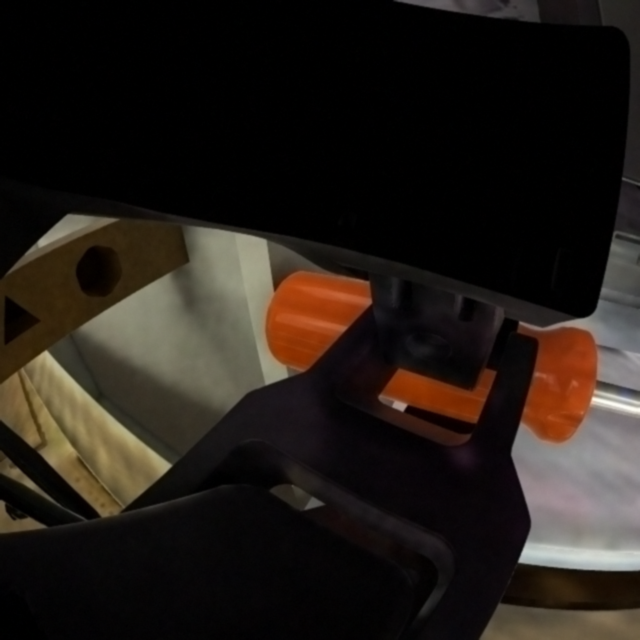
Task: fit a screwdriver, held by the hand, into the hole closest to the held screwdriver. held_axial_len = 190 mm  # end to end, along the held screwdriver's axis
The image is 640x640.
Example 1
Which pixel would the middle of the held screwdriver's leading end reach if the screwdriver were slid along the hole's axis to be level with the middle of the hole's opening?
[97, 271]

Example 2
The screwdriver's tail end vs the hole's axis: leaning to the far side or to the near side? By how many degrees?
Near side, 1°

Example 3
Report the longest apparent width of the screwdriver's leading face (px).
85 px

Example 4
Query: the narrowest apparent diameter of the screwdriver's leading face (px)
46 px

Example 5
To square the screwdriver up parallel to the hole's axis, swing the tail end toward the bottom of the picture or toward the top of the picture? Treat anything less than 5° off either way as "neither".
neither

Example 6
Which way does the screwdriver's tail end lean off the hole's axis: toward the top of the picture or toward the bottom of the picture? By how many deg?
Down, 1°

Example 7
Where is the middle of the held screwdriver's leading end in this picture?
[288, 315]

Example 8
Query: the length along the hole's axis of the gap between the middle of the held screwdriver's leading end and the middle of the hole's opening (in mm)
144.0 mm

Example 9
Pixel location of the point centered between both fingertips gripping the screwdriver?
[478, 329]

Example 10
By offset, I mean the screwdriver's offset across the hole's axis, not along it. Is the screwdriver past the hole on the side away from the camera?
No

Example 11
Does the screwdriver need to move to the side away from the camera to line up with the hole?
Yes

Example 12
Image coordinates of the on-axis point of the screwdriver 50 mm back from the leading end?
[451, 357]

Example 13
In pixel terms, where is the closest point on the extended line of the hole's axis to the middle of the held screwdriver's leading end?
[291, 316]

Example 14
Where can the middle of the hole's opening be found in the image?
[99, 271]
